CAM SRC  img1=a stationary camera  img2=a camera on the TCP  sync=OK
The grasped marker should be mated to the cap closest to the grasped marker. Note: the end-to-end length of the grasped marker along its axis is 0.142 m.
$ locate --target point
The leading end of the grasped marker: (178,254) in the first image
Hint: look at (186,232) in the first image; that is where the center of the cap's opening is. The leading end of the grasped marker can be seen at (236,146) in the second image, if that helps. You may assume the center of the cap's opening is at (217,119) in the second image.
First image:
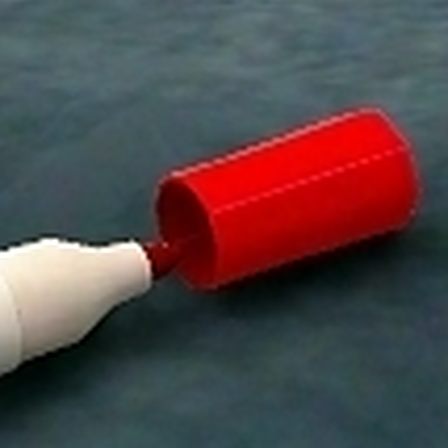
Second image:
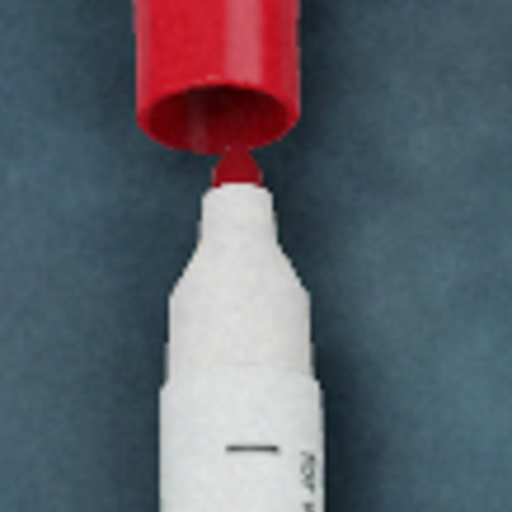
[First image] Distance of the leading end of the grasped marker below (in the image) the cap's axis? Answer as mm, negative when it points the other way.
+2
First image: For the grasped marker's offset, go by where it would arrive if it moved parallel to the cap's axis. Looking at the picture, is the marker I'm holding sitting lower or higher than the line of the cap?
lower
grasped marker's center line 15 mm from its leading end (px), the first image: (76,286)
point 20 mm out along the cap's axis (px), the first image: (50,278)
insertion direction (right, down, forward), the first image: [0.87, -0.19, 0.45]
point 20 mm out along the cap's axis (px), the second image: (221,304)
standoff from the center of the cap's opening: 2 mm
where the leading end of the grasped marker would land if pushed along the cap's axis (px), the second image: (236,126)
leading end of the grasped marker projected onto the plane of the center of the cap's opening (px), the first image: (194,248)
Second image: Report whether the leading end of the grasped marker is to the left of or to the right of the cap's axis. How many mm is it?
right, 2 mm
